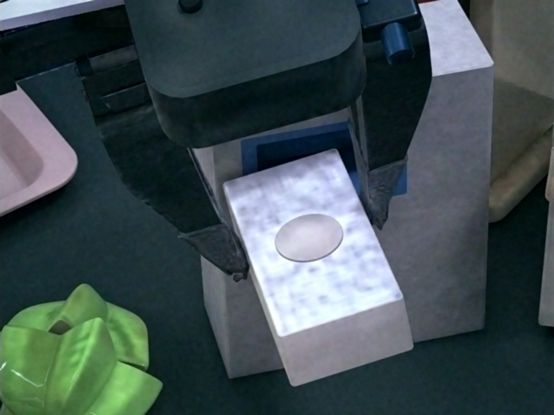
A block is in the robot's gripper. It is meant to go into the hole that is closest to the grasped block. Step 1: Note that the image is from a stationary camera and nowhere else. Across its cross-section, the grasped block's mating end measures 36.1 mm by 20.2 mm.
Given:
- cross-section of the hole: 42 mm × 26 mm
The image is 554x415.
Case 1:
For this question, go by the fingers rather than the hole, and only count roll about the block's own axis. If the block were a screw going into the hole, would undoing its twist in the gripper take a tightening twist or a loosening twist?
It would take a loosening twist of 1.6 degrees.

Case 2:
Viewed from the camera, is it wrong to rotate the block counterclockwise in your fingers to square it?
No

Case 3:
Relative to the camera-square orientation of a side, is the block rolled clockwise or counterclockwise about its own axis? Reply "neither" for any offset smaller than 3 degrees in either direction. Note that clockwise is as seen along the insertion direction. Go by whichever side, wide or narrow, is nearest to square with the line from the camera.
clockwise

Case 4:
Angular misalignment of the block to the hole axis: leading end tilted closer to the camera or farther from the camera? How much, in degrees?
0.1 degrees farther

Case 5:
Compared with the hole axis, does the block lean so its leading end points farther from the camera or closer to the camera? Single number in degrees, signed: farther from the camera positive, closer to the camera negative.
0.1

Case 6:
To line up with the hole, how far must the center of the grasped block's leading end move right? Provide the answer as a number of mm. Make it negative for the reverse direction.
13.9

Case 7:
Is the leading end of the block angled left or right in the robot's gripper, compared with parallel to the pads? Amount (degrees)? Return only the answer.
0.8 degrees left

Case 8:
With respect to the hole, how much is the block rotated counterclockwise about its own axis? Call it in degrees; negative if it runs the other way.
9.0

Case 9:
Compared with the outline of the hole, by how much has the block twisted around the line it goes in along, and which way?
Anticlockwise, 9.0°.

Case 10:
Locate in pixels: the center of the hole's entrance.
(325, 167)

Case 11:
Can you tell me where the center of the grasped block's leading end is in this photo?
(285, 189)

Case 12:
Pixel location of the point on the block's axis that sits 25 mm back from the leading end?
(305, 240)

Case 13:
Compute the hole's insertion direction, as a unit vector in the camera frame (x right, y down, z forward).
[-0.24, -0.60, 0.76]

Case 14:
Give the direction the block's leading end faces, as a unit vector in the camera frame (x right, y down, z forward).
[-0.24, -0.60, 0.76]

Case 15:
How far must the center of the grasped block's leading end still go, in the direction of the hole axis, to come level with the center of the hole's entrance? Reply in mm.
2.2 mm

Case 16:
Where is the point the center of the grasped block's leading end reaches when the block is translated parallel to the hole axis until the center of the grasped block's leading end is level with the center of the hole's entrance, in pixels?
(283, 185)
